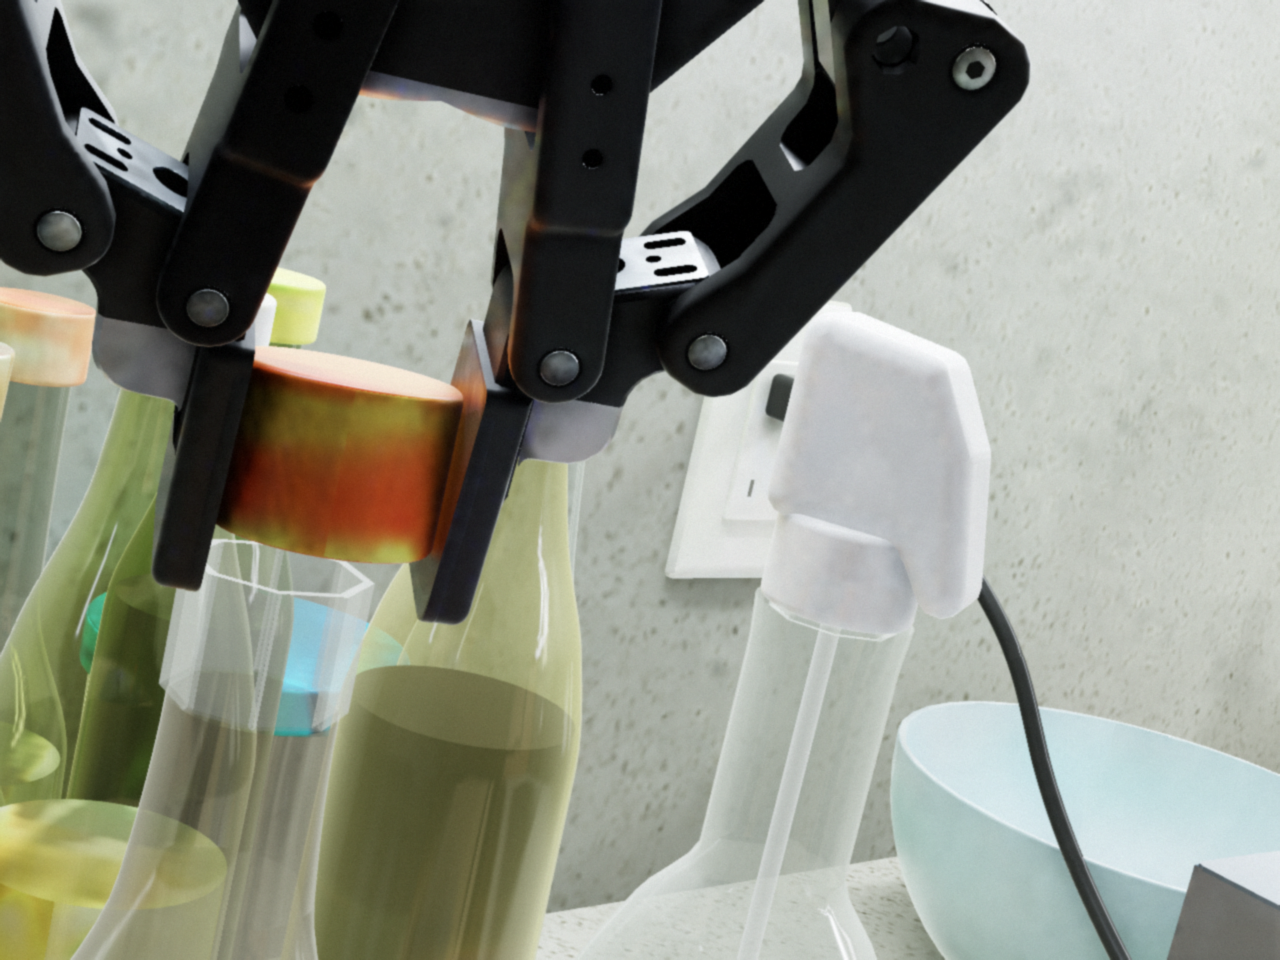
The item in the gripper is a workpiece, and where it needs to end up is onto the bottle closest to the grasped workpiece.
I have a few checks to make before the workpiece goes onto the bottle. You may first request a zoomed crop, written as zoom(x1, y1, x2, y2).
zoom(70, 300, 490, 720)
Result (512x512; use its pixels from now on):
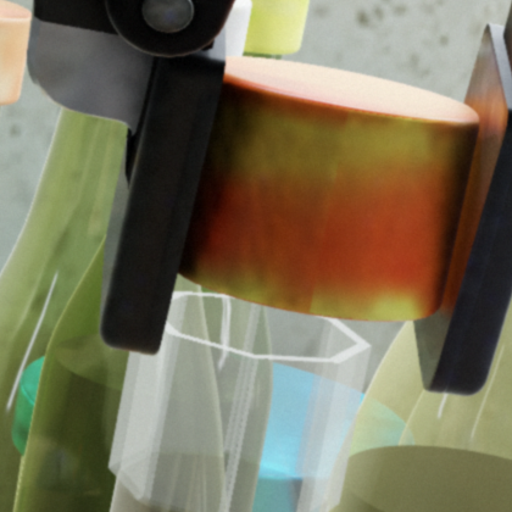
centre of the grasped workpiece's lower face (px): [303, 285]
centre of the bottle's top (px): [256, 326]
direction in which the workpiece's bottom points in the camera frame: [-0.21, 0.97, 0.15]
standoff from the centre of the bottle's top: 5.4 mm
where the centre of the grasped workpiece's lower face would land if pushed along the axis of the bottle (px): [294, 332]
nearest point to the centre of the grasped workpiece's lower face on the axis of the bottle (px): [265, 279]

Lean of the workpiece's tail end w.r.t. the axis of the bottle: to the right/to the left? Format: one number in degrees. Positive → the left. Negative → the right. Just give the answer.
0.3

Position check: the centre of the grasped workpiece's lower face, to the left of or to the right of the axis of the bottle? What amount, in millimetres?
right, 4.2 mm

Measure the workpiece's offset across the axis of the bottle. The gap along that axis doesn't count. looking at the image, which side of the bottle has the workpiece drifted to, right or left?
right

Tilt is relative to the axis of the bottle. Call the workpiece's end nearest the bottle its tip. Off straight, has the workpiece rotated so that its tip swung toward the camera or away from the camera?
Toward the camera
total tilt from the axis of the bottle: 2.3 degrees
